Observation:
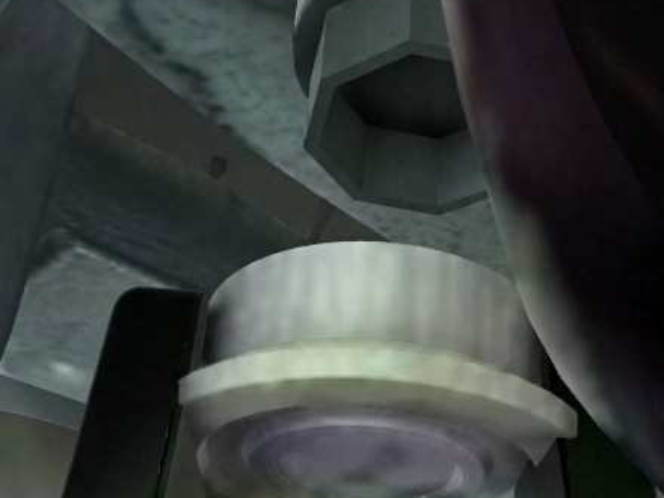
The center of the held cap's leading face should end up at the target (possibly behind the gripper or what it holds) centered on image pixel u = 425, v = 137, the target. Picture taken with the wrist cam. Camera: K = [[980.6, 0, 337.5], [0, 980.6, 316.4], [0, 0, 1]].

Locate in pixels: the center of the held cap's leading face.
(373, 334)

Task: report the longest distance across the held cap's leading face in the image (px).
338 px

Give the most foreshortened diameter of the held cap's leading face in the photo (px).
172 px

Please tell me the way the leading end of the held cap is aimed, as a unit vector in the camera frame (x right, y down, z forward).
[0.06, -0.86, 0.51]

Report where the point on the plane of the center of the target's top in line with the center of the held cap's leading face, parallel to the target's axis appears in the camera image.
(383, 148)

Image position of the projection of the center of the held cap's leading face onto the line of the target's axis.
(421, 325)

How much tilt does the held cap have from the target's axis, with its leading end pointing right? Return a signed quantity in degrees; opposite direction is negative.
+0.1

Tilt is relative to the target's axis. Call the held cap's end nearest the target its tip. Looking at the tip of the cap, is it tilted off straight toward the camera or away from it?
Toward

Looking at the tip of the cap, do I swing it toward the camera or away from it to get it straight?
Away

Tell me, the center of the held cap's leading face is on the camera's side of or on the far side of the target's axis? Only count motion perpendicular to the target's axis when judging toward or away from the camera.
far side

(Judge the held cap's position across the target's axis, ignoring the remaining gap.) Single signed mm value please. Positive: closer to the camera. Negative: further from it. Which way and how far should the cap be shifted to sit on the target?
1.7
